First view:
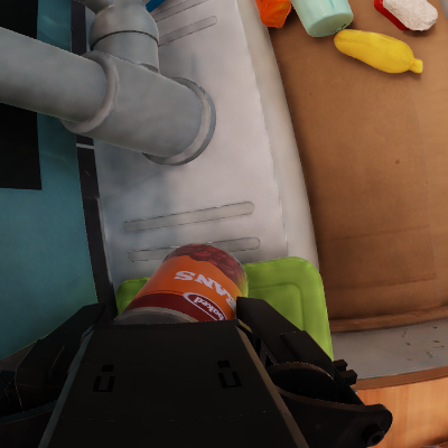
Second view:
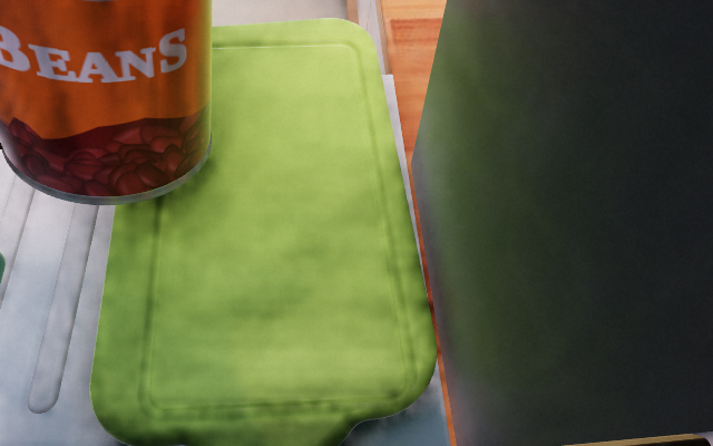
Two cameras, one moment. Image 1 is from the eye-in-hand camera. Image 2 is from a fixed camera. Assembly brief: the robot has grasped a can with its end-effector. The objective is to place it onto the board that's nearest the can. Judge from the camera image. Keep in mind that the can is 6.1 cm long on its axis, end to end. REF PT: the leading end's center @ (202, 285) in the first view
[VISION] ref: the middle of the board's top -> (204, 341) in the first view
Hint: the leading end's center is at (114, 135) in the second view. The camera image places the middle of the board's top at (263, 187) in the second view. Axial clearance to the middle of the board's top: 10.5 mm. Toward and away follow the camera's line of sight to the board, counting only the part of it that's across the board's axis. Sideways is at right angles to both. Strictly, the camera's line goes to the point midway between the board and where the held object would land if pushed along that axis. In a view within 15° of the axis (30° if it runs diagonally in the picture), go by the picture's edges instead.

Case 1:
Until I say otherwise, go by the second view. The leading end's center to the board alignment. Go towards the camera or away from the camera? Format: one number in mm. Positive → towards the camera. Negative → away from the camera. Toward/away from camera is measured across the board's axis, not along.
23.3
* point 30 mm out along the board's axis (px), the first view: (177, 364)
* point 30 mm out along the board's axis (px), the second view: (240, 104)
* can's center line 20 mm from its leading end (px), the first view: (192, 305)
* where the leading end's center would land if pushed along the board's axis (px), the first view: (211, 280)
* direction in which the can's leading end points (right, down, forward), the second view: [-0.25, 0.62, 0.75]
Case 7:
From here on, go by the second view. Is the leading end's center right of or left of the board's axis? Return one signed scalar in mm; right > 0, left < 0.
-26.6
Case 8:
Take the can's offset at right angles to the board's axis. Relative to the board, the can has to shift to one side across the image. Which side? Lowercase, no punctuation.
right
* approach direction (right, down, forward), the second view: [-0.03, 0.47, 0.88]
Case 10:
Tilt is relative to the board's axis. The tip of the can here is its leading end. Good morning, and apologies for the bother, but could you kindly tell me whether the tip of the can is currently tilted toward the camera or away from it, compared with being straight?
Toward
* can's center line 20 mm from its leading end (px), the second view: (101, 62)
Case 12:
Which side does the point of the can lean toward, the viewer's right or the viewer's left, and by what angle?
The viewer's left, 17°
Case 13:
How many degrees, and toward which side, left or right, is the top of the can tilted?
17 degrees, right
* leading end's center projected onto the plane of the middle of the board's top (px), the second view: (132, 161)
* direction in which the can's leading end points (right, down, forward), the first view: [0.23, -0.13, 0.96]
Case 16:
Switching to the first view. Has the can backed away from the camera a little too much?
No
